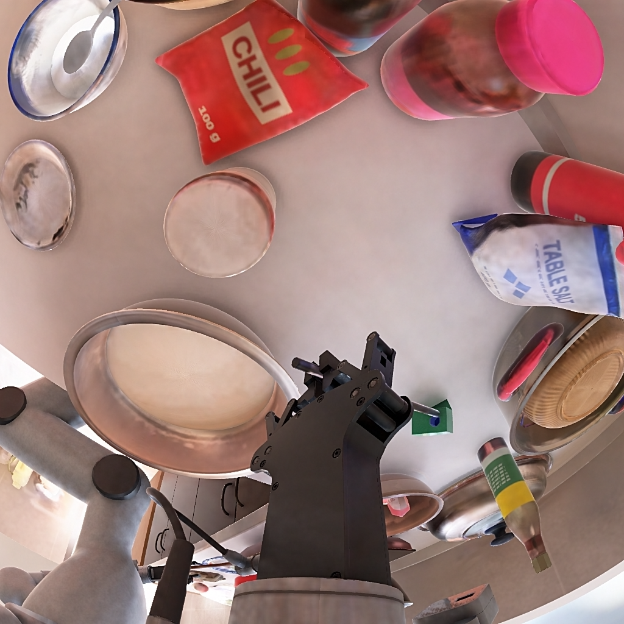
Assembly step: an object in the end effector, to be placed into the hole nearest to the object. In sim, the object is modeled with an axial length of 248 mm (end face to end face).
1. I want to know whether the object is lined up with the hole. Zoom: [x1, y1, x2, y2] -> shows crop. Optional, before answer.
[390, 360, 490, 460]
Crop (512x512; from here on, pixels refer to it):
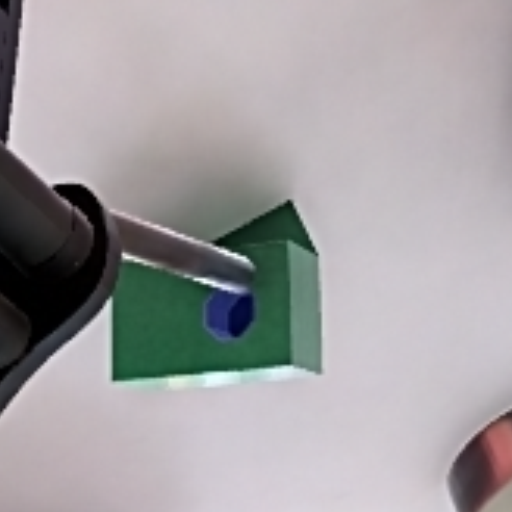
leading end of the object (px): [240, 275]
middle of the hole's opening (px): [230, 311]
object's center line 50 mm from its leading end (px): [165, 249]
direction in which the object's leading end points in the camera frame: [0.64, 0.37, 0.67]
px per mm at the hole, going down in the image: 4.3
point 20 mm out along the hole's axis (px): [202, 301]
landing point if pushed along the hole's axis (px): [241, 275]

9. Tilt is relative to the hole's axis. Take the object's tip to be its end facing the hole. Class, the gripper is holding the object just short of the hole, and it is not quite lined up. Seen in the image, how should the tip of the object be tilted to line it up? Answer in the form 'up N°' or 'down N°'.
down 2°

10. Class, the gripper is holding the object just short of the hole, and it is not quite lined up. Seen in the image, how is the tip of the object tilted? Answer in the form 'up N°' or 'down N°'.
up 2°
